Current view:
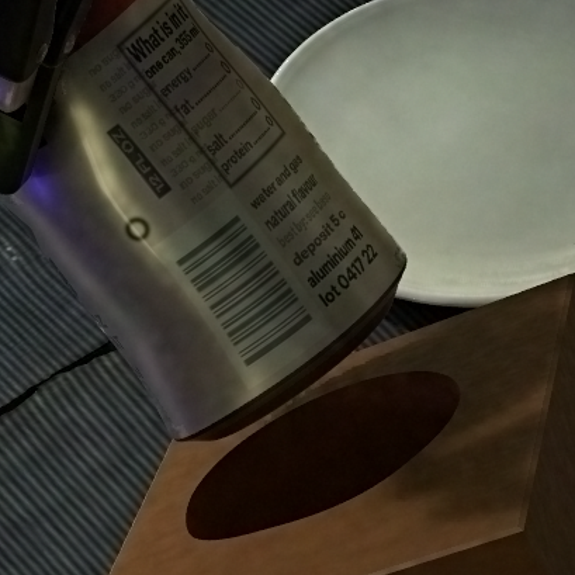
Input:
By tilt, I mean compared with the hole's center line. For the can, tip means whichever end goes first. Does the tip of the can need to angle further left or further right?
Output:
Further left
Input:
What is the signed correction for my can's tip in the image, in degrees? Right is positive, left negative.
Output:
-11°
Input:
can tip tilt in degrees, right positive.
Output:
11
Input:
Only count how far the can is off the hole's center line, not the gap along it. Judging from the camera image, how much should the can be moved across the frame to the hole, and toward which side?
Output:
5.6 mm toward the left
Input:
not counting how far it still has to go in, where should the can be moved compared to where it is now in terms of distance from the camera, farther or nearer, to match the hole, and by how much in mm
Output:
nearer, 10.7 mm
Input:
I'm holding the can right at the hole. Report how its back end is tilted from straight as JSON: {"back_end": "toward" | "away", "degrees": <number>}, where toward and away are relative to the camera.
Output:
{"back_end": "away", "degrees": 6}
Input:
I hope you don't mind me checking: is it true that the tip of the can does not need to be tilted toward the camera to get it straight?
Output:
Yes
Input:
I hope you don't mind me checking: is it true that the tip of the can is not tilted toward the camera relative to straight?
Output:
No
